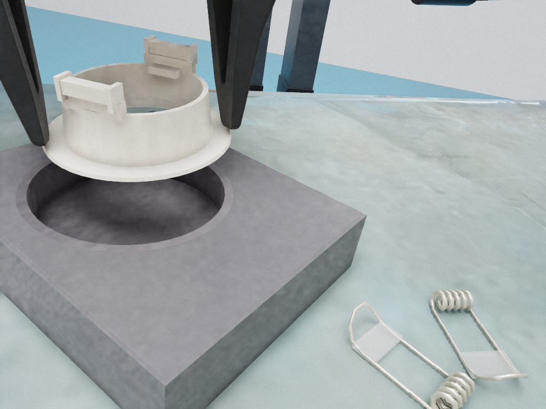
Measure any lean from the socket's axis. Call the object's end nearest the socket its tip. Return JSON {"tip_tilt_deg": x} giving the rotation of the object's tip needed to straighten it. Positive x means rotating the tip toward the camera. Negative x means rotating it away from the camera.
{"tip_tilt_deg": 2}
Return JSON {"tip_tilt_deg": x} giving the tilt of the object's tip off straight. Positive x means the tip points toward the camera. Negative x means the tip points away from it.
{"tip_tilt_deg": -2}
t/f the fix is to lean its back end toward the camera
false
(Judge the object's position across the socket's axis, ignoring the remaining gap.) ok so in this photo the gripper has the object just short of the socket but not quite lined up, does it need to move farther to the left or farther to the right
farther to the left
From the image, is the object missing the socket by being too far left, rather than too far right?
No
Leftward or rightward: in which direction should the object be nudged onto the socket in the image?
Leftward
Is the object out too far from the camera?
Yes
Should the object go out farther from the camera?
No
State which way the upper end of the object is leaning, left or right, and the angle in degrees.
Left, 4 degrees
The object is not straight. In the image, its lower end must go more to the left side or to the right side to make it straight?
left
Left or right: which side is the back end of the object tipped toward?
Left
